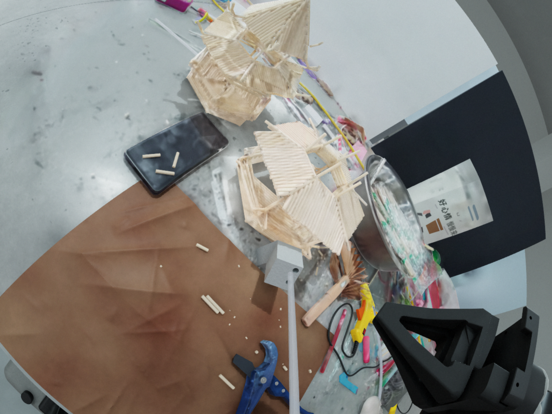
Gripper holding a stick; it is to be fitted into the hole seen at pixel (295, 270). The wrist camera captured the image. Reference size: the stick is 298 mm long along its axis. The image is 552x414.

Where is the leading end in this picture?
(290, 273)
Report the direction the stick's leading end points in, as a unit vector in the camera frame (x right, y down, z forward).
[0.03, -0.35, 0.94]
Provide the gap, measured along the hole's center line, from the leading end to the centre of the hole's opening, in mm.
11.2
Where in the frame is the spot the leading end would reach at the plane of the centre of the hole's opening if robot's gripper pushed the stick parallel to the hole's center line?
(290, 268)
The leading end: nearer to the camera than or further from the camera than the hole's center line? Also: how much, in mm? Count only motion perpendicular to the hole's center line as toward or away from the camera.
3.5 mm nearer
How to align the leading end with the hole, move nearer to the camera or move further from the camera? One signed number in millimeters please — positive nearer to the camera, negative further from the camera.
-3.5
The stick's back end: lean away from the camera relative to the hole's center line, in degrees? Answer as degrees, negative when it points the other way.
0
